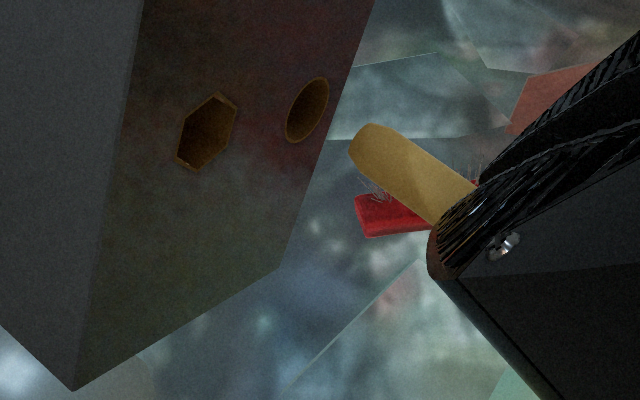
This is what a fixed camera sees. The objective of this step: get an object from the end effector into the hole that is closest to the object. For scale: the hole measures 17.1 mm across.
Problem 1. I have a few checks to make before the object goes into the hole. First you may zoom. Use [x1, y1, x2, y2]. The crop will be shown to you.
[210, 0, 460, 250]
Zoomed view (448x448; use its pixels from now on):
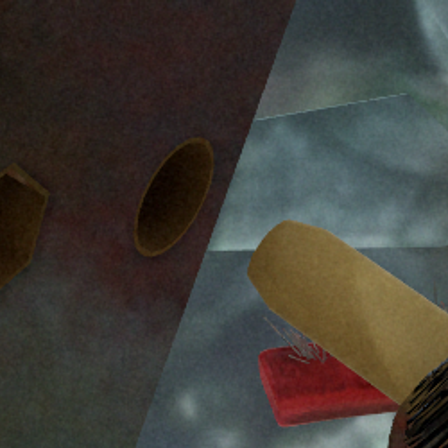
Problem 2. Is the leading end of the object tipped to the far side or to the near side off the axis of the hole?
Far side
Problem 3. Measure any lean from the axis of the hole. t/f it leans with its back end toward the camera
true
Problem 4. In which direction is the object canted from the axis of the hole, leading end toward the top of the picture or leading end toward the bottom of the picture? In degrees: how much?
Up, 6.3 degrees
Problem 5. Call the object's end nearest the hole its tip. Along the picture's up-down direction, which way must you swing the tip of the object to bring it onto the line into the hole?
Downward
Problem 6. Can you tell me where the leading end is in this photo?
(271, 250)
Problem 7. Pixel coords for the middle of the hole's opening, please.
(175, 198)
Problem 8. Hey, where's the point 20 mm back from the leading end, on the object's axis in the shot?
(389, 334)
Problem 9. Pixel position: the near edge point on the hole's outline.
(150, 184)
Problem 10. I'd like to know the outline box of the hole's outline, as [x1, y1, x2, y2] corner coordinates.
[137, 142, 210, 252]
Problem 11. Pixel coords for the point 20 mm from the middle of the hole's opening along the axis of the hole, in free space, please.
(292, 262)
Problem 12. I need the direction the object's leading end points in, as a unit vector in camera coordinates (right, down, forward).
[-0.73, -0.58, 0.37]
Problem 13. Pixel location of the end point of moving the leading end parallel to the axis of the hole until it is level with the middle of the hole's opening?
(174, 197)
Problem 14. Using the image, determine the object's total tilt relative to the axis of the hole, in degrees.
6.7 degrees
